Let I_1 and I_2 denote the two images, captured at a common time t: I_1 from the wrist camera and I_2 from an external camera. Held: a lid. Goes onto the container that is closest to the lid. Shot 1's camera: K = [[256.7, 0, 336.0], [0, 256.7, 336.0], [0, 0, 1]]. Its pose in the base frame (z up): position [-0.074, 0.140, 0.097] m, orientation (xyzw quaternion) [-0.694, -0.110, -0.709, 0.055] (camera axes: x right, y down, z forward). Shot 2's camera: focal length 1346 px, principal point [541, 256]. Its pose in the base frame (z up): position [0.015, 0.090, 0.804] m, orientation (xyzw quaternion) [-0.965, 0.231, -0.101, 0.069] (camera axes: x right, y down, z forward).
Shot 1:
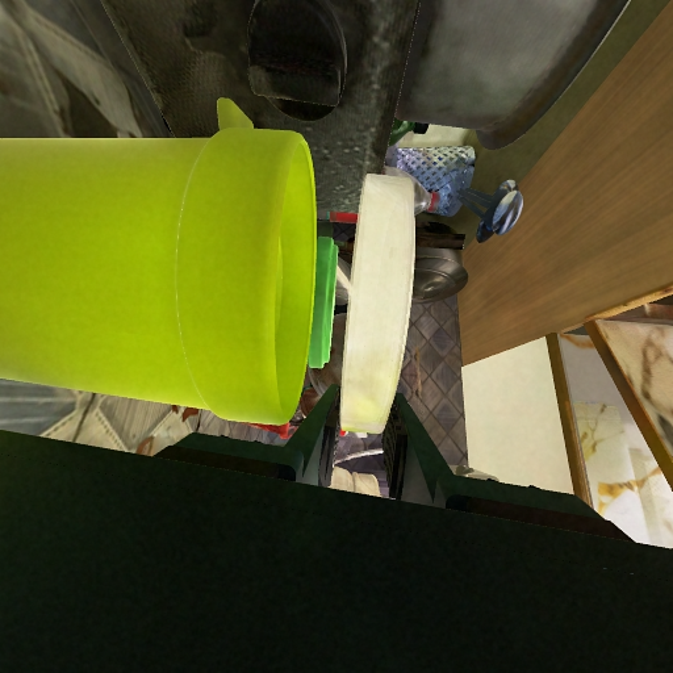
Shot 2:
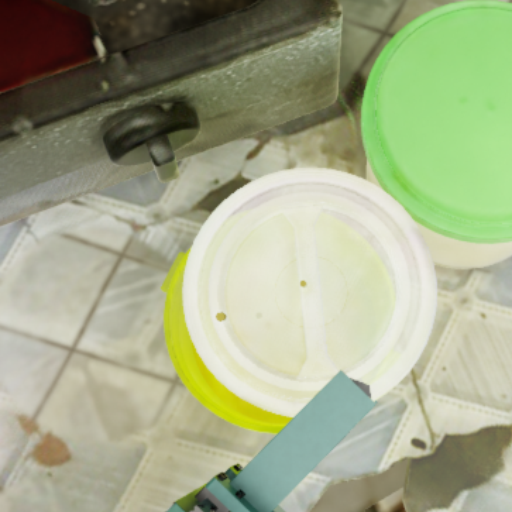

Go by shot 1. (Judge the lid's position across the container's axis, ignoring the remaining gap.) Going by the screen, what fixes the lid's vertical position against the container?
Bring it higher
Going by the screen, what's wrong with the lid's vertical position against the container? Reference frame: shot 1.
It's low
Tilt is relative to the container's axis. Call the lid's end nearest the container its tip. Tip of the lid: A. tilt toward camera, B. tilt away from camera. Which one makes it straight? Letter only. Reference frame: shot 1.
A
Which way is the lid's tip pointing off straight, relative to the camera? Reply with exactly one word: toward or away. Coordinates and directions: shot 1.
away
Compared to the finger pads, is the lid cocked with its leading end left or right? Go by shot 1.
left
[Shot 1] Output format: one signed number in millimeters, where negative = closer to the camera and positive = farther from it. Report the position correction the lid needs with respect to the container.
-17
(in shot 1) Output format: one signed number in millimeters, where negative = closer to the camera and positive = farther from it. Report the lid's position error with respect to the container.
17
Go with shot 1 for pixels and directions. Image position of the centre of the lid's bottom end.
[354, 309]
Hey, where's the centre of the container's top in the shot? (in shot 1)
[303, 292]
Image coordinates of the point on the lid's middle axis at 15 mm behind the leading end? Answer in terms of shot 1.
[381, 311]
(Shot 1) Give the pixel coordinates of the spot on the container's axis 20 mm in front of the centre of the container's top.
[344, 295]
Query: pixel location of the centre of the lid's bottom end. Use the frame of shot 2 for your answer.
[313, 293]
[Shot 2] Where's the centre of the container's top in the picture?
[282, 316]
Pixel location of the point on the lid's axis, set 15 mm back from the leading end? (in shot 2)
[310, 291]
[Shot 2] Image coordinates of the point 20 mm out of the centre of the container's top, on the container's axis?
[281, 311]
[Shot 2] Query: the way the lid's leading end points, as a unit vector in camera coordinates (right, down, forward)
[-0.10, 0.10, 0.99]
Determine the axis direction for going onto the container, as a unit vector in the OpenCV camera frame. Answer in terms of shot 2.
[-0.16, 0.18, 0.97]
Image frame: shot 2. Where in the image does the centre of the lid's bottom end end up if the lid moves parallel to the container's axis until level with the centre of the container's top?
[313, 301]
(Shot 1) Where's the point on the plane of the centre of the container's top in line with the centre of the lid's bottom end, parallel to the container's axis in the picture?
[306, 305]
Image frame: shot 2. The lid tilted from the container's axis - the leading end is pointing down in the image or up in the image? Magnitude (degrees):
5 degrees up
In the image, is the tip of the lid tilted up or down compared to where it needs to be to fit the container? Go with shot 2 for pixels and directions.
up
